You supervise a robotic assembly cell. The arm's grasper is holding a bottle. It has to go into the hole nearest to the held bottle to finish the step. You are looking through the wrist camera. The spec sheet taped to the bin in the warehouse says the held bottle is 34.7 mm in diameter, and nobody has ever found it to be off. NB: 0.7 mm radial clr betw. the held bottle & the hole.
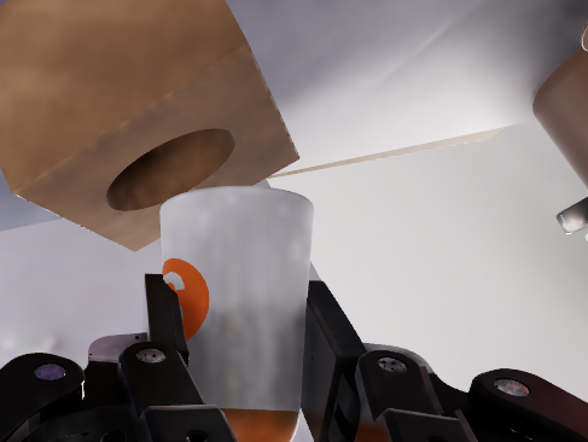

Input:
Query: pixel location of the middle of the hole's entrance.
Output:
(170, 172)

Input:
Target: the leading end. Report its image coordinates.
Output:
(235, 208)

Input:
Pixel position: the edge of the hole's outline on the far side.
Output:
(182, 193)

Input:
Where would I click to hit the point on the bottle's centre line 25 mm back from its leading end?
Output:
(233, 315)

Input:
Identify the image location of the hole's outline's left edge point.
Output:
(108, 205)

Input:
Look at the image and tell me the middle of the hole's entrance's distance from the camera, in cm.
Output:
18.9 cm

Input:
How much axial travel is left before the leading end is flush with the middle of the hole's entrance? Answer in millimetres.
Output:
20.3 mm

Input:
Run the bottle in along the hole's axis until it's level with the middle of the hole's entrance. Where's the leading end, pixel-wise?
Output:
(198, 135)

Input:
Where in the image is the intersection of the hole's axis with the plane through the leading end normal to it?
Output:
(204, 241)

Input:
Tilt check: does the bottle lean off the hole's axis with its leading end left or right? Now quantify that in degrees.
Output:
26° right

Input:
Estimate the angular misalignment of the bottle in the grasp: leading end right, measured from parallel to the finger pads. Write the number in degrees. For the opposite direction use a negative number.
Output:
0

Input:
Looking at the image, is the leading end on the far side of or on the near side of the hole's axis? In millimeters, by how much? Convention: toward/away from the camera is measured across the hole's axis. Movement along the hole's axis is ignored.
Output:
12.5 mm to the near side
